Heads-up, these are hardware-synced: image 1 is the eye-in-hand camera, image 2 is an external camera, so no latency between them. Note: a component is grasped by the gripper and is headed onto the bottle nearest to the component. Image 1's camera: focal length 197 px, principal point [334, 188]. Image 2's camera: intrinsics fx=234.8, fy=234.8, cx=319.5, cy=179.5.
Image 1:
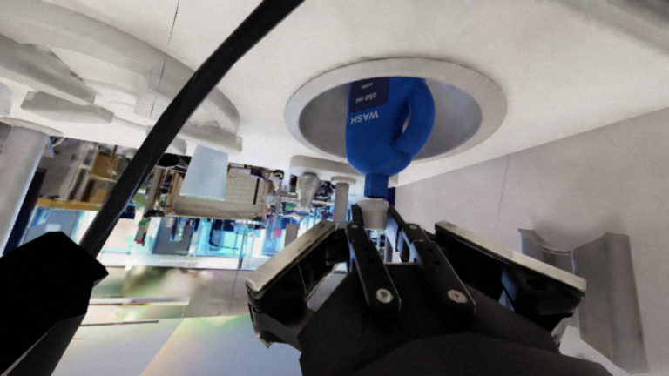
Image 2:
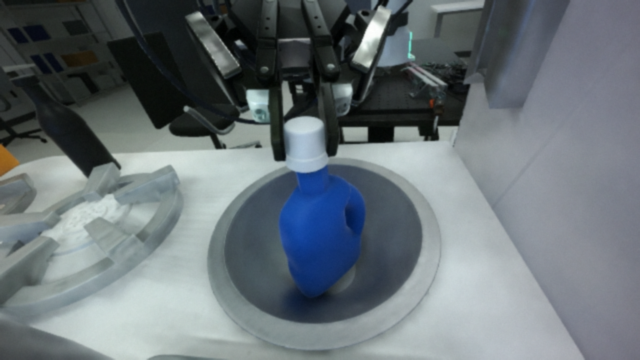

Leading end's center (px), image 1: [372, 201]
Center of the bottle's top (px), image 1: [375, 197]
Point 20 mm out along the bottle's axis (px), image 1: [373, 221]
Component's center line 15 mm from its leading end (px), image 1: [372, 219]
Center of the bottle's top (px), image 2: [310, 163]
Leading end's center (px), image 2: [306, 160]
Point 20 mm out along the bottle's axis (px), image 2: [305, 133]
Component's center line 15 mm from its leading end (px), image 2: [304, 137]
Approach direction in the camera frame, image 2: [0.11, 0.77, 0.62]
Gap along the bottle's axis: 3.8 mm
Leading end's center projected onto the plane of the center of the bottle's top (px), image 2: [307, 165]
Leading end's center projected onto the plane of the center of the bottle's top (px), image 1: [372, 197]
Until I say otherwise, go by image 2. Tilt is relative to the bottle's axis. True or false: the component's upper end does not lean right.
false
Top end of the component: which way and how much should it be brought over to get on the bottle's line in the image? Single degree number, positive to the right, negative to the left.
-4°
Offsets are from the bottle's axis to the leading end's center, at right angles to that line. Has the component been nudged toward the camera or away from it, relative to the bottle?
Toward it
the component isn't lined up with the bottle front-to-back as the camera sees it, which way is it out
forward, toward the camera
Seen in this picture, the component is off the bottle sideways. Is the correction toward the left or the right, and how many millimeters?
Toward the right, 1.7 mm
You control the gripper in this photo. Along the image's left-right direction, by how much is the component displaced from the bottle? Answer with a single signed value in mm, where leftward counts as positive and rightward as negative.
+1.7 mm
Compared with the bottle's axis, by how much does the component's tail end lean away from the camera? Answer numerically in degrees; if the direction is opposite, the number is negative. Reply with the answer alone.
1
